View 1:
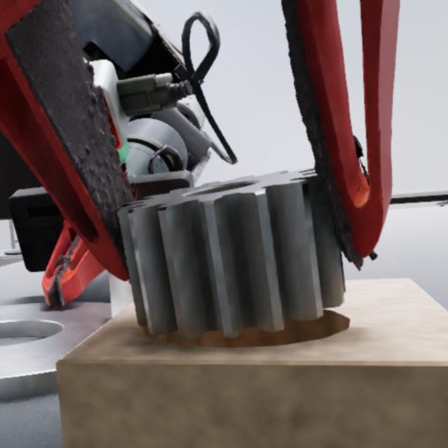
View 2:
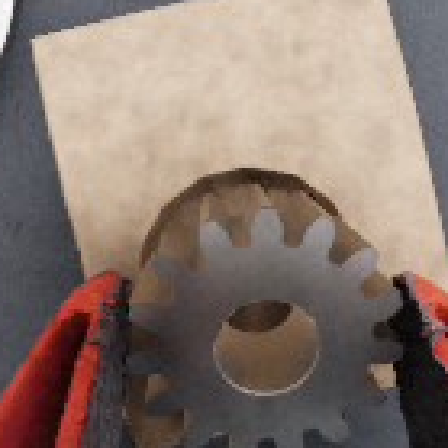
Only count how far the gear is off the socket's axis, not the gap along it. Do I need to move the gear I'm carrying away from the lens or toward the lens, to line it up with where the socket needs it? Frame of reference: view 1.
I need to move it away from the lens.
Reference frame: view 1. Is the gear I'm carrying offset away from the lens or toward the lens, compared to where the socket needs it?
It's offset toward the lens.
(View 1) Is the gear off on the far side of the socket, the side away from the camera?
No
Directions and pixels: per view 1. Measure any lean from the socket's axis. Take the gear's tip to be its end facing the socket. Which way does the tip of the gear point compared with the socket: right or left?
Right
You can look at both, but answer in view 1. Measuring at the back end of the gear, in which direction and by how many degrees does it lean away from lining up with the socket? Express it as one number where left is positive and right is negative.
+5°
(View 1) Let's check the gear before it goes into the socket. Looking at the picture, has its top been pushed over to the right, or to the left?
Left
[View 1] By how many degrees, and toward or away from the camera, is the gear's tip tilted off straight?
5 degrees, away from the camera.
